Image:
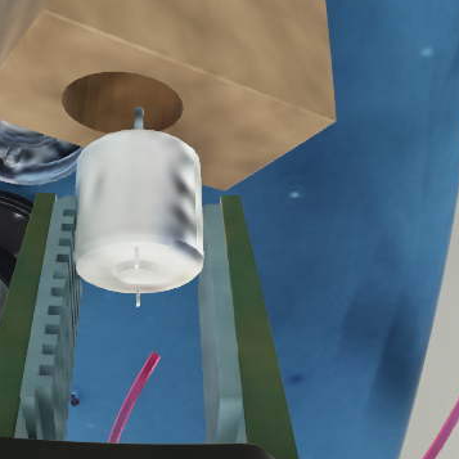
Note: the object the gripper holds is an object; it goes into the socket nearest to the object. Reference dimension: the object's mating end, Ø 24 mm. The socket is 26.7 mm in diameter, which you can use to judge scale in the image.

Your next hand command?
Swing the object's tail end 3 degrees left and 6 degrees to the far side, pivoting on its leading end. Move the object 3.6 mm left and 8.2 mm to the far side. Then push it straight in.
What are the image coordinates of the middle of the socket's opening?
(122, 105)
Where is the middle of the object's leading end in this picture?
(138, 109)
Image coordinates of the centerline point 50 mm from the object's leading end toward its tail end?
(136, 342)
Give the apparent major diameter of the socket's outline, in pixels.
122 px
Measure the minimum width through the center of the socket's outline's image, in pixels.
63 px
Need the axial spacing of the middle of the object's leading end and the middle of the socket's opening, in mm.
5.5 mm
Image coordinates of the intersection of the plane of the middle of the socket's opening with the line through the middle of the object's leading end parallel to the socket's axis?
(140, 87)
